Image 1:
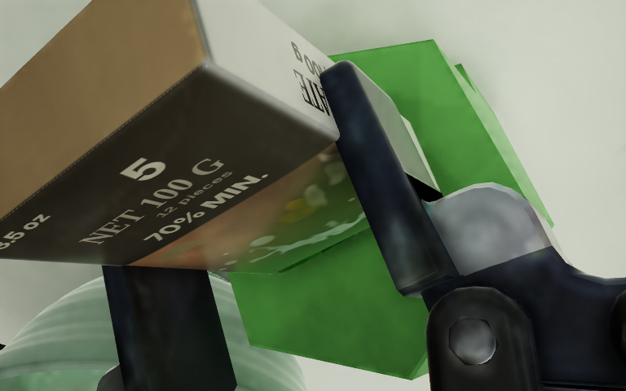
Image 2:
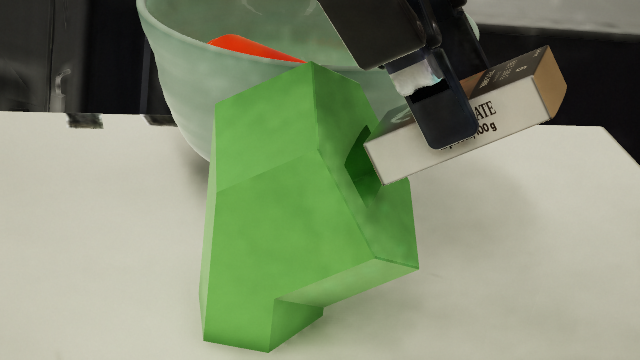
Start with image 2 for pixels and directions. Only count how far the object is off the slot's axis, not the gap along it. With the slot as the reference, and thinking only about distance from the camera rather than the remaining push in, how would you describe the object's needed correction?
Further from the camera

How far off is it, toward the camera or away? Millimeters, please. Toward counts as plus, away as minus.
+7 mm

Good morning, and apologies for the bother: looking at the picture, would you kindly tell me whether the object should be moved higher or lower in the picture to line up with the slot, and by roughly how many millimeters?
Lower, by 4 mm

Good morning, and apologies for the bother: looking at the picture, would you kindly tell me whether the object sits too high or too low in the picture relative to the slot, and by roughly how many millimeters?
Too high, by 4 mm
